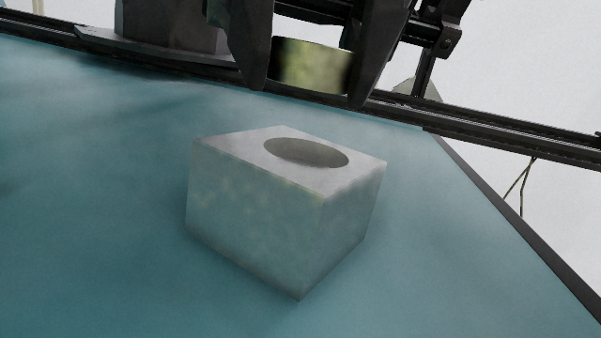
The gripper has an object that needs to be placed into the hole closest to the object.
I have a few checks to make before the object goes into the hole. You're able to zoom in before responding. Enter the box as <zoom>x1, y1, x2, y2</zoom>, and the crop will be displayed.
<zoom>190, 0, 370, 180</zoom>
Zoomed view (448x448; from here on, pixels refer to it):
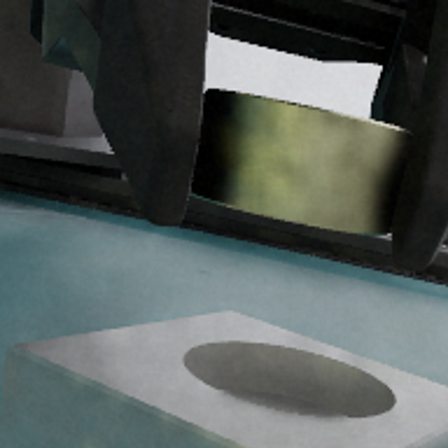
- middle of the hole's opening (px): x=290, y=376
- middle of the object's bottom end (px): x=288, y=213
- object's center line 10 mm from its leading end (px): x=306, y=128
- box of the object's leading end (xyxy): [188, 191, 388, 236]
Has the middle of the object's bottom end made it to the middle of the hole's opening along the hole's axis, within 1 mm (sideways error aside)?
no
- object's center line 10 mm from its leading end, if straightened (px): x=305, y=128
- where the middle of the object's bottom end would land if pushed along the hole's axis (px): x=259, y=361
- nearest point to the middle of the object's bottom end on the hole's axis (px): x=322, y=223
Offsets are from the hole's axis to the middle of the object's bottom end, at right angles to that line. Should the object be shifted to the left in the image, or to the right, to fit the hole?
It should be shifted to the right.
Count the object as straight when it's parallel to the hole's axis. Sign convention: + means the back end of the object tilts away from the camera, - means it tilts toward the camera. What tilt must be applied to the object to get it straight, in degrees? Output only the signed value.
-2.4
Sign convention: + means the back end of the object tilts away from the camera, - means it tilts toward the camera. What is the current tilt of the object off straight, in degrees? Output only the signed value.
+2.4
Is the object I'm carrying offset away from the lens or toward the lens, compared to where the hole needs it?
It's offset away from the lens.
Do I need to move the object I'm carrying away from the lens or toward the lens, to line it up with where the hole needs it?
I need to move it toward the lens.
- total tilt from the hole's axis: 2.4°
